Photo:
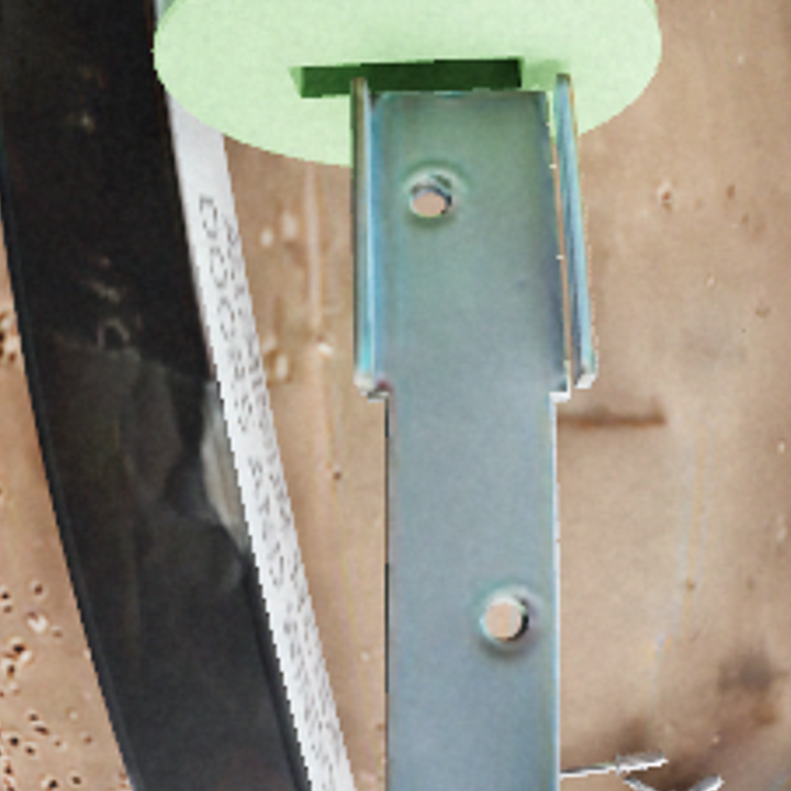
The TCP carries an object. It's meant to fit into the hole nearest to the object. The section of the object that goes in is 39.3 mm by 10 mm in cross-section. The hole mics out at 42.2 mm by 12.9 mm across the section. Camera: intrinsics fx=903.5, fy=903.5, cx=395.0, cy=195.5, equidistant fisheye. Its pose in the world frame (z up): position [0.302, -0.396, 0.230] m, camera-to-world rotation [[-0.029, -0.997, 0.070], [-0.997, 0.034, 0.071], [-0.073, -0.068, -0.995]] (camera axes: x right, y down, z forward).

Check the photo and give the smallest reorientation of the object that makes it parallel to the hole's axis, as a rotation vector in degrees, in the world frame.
[0, -4, 0]
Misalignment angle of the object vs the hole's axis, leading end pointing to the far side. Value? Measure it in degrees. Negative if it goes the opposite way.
4
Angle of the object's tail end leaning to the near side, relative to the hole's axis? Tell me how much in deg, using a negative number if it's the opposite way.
4
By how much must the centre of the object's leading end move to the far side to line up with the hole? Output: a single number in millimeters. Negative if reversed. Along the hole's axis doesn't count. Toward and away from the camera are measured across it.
1
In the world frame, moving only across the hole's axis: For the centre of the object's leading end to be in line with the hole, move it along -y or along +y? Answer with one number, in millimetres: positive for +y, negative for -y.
9
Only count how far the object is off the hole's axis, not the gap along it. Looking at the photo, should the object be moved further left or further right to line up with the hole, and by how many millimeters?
Further left, 9 mm
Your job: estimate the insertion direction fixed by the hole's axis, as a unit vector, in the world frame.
[0.96, 0.00, -0.27]
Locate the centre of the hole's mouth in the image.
(407, 77)
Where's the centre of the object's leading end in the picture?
(459, 84)
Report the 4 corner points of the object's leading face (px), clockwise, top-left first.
(349, 74), (569, 66), (564, 95), (355, 102)
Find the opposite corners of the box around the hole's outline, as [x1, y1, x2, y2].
[287, 56, 524, 98]
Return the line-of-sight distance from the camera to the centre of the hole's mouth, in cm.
16.6 cm
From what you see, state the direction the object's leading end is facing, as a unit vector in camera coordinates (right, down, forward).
[-0.01, -0.91, 0.40]
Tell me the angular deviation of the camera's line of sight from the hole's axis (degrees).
63 degrees
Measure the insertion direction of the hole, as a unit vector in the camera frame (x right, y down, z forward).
[-0.01, -0.94, 0.34]
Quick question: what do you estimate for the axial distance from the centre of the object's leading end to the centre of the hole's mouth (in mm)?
2 mm
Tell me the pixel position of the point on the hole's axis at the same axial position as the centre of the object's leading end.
(407, 88)
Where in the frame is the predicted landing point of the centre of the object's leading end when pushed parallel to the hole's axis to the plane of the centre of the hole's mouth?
(459, 74)
